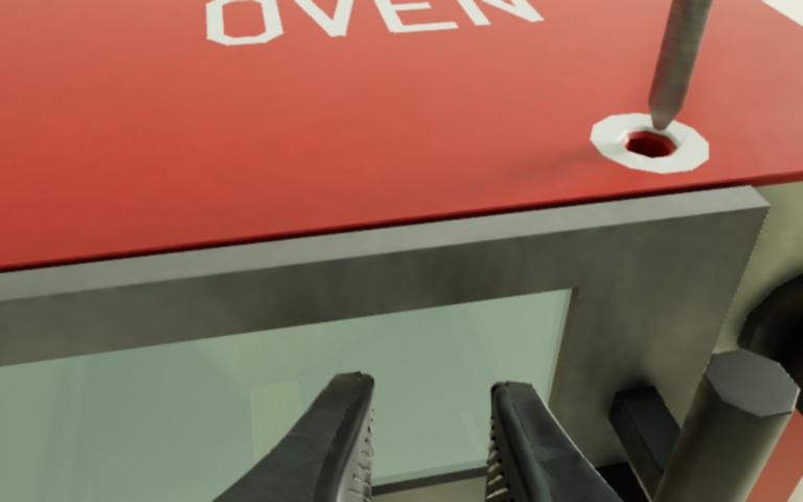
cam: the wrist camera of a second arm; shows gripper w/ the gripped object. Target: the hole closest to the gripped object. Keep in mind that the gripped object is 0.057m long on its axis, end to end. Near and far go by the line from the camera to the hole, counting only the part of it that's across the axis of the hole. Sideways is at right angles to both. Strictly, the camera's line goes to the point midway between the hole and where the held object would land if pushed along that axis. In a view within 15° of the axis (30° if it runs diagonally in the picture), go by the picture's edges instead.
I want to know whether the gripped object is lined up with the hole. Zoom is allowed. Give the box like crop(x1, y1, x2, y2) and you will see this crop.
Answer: crop(540, 0, 780, 240)
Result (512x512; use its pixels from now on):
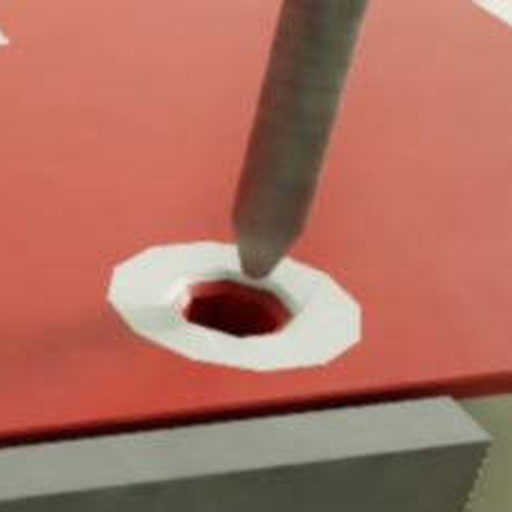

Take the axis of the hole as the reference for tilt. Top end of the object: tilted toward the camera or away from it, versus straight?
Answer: Away

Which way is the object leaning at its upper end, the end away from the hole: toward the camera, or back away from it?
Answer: Back away from it

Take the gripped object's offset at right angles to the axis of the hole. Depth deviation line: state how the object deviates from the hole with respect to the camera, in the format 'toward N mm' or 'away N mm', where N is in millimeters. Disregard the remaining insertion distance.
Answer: away 1.3 mm

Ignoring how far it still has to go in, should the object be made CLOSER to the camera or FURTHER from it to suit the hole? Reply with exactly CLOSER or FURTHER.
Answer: CLOSER

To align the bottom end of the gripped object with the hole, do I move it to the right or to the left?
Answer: Left

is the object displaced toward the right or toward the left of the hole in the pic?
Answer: toward the right
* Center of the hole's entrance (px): (233, 302)
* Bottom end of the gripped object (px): (254, 275)
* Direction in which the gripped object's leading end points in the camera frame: [-0.02, 0.79, 0.61]
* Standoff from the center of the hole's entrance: 2.1 mm
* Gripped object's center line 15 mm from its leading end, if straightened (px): (299, 101)
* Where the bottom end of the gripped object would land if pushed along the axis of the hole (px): (248, 297)
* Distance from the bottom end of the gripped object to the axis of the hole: 1.7 mm
